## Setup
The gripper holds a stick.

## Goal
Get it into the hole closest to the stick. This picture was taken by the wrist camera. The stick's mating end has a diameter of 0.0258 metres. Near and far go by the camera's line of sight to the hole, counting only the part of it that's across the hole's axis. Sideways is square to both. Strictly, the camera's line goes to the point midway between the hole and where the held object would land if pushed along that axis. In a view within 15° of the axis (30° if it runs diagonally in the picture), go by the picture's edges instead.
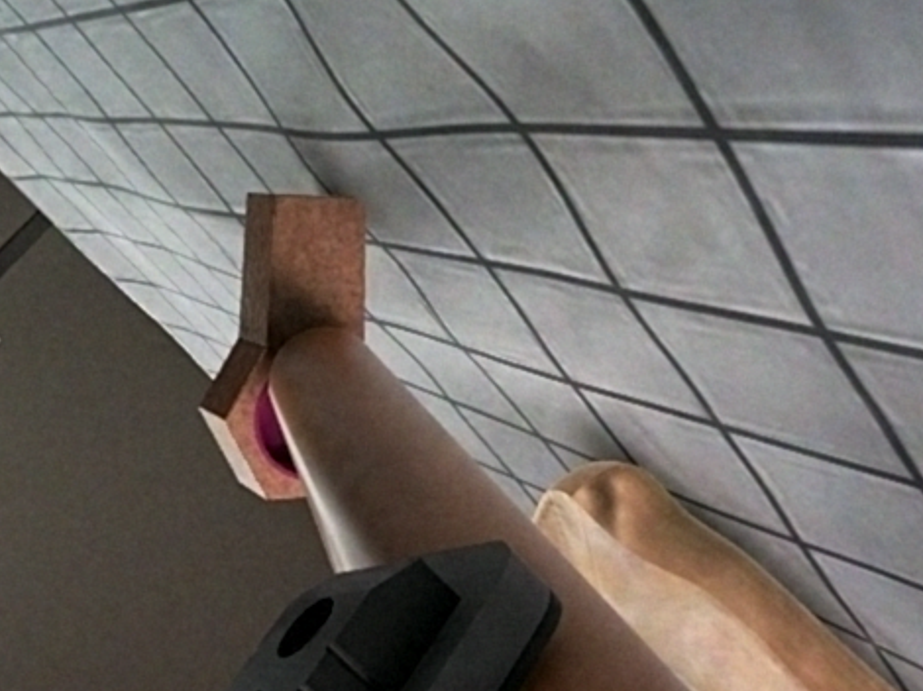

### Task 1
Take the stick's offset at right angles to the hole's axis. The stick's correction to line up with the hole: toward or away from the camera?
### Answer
Away

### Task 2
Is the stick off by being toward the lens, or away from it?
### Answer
Toward the lens, 4.5 mm.

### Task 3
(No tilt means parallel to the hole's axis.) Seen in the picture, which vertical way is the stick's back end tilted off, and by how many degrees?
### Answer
Down, 8°

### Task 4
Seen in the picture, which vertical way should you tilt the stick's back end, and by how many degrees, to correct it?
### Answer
Up, 8°

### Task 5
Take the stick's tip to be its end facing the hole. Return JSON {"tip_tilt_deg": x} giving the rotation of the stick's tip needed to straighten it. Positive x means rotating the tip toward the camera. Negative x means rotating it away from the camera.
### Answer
{"tip_tilt_deg": 16}

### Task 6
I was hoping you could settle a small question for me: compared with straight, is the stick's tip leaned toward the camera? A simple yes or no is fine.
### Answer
No

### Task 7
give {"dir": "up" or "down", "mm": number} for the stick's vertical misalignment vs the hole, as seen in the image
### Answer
{"dir": "up", "mm": 8.5}

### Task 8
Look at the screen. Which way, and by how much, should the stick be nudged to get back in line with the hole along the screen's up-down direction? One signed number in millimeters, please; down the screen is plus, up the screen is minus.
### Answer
+8.5 mm

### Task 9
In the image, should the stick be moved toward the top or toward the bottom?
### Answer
Bottom
